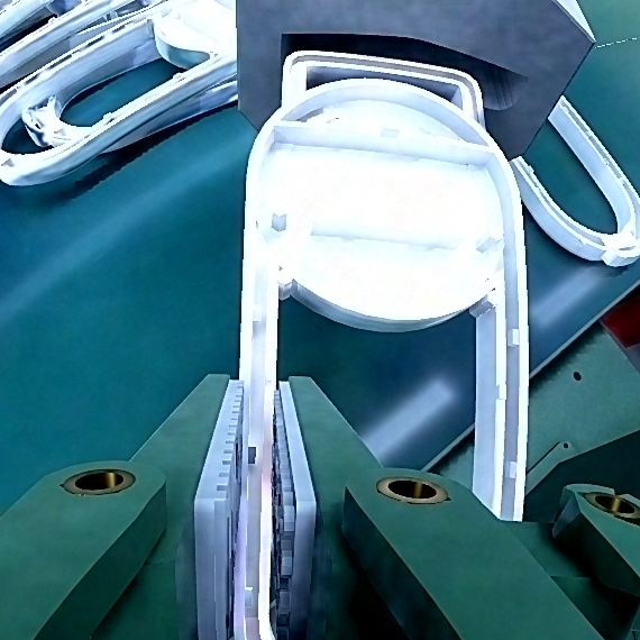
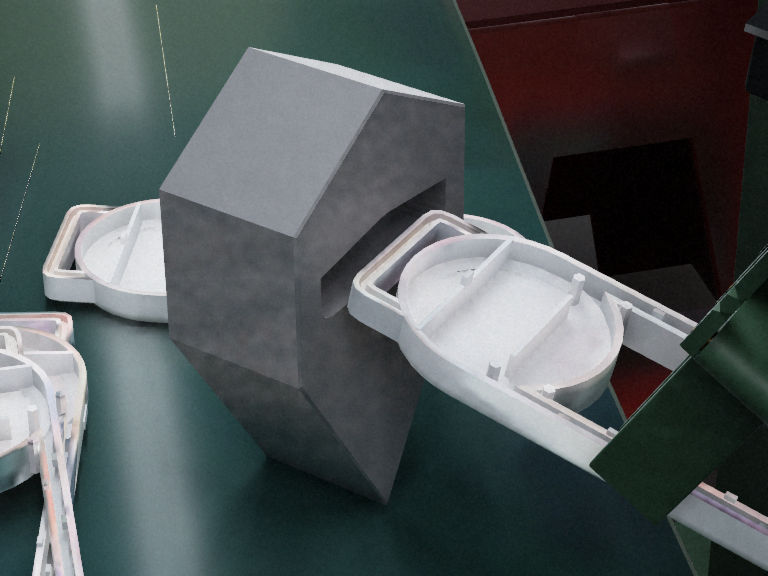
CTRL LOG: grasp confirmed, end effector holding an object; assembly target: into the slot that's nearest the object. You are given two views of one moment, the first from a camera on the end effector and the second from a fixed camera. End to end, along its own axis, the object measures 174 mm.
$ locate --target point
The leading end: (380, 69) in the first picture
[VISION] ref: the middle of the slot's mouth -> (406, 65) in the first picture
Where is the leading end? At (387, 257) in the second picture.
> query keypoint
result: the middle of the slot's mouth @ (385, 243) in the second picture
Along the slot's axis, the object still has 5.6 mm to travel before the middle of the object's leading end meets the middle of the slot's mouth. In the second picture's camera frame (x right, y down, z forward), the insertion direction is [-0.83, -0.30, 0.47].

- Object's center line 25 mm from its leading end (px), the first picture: (384, 144)
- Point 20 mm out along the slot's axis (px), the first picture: (411, 111)
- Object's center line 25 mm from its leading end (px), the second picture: (462, 297)
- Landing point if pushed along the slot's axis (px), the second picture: (371, 251)
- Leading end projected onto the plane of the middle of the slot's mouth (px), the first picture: (379, 57)
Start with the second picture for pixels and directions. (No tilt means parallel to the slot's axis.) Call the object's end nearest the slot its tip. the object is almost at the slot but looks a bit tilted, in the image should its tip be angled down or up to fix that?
its tip should be angled down.
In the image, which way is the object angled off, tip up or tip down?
Tip up
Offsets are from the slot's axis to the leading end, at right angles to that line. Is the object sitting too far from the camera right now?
No
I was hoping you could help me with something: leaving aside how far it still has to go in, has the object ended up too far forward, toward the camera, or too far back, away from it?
forward
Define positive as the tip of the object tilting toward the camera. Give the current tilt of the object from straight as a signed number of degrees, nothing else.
9
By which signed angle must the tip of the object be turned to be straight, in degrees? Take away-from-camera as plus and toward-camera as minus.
+9°
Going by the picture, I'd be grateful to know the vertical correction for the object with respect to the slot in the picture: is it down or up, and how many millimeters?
Up, 4 mm
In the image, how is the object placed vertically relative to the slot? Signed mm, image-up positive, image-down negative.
-4 mm
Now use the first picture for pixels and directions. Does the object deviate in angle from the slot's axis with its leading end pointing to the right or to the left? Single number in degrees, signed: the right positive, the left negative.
1
